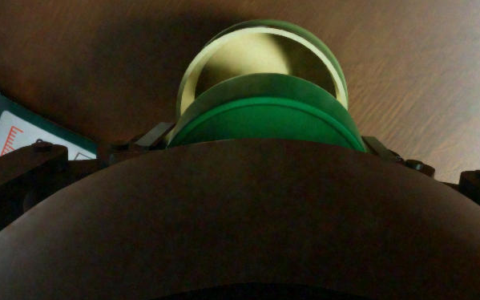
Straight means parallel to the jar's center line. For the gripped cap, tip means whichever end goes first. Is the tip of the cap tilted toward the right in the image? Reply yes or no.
no
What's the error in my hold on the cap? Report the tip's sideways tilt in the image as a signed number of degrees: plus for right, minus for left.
-2°
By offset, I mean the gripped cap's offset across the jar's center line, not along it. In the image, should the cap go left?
Yes
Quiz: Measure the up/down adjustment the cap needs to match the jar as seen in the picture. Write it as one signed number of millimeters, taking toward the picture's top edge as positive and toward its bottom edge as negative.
+17.0 mm
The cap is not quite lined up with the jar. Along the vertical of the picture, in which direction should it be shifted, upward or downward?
Upward
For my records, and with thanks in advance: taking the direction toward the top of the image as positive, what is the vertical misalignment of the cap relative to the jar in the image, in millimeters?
-17.0 mm
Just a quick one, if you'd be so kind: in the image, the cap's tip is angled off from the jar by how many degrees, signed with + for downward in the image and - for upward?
-9°
